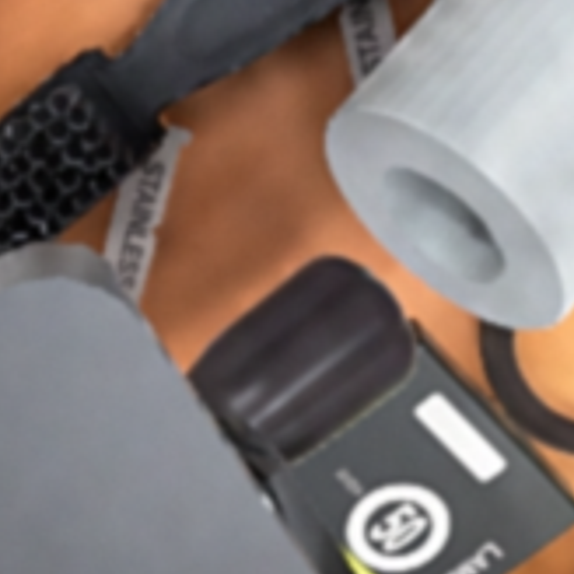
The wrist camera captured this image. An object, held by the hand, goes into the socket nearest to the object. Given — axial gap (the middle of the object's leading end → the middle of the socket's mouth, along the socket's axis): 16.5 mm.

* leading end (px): (381, 303)
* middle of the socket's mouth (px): (440, 227)
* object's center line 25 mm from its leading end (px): (262, 396)
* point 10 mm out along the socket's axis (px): (402, 271)
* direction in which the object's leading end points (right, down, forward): [0.76, -0.61, 0.21]
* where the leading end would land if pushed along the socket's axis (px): (444, 229)
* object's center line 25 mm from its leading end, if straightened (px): (282, 418)

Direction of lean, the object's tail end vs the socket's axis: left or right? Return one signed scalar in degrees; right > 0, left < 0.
-11

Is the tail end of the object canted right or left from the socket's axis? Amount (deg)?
left, 11°

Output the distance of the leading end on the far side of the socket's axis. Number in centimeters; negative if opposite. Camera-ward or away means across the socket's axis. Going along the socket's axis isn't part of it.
-0.04

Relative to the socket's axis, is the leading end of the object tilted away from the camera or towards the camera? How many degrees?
away, 2°
